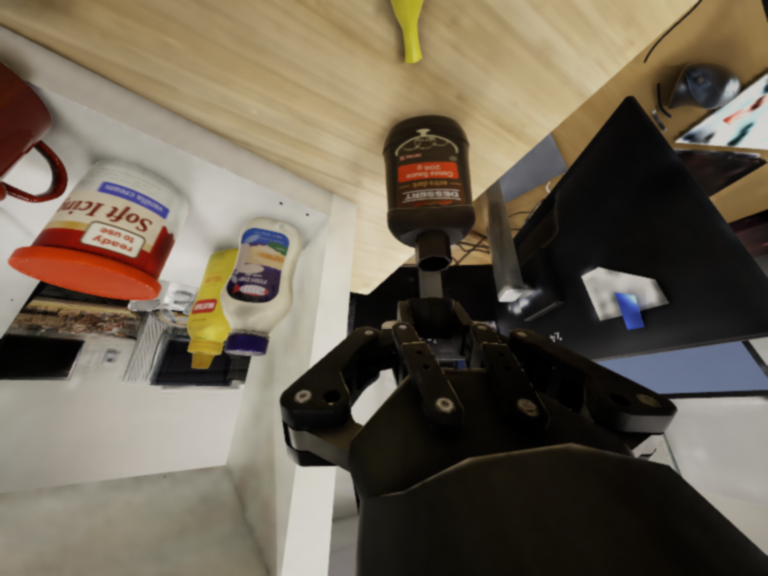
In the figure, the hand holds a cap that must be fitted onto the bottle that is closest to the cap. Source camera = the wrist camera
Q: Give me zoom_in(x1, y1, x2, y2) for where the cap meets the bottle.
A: zoom_in(370, 230, 500, 360)
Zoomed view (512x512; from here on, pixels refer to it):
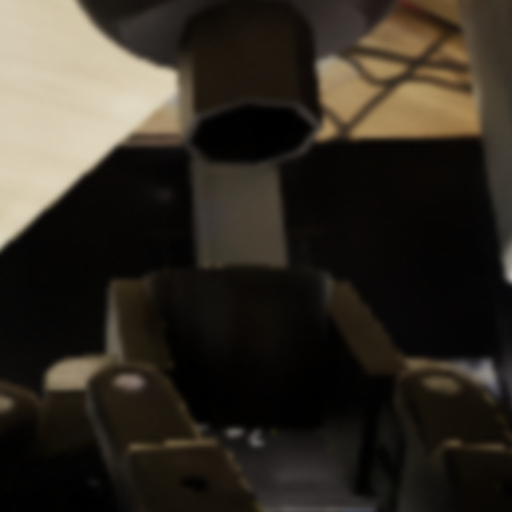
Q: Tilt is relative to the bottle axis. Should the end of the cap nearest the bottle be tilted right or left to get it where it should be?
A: left
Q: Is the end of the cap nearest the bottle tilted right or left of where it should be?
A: right
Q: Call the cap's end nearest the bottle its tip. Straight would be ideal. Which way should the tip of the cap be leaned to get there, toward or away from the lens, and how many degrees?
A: Away from the lens, 14°
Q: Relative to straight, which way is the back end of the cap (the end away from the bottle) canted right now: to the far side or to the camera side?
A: Far side
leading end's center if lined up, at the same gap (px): (261, 274)
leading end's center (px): (235, 276)
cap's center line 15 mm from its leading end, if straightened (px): (240, 359)
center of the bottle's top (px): (250, 135)
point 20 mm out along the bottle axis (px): (258, 232)
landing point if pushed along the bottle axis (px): (226, 138)
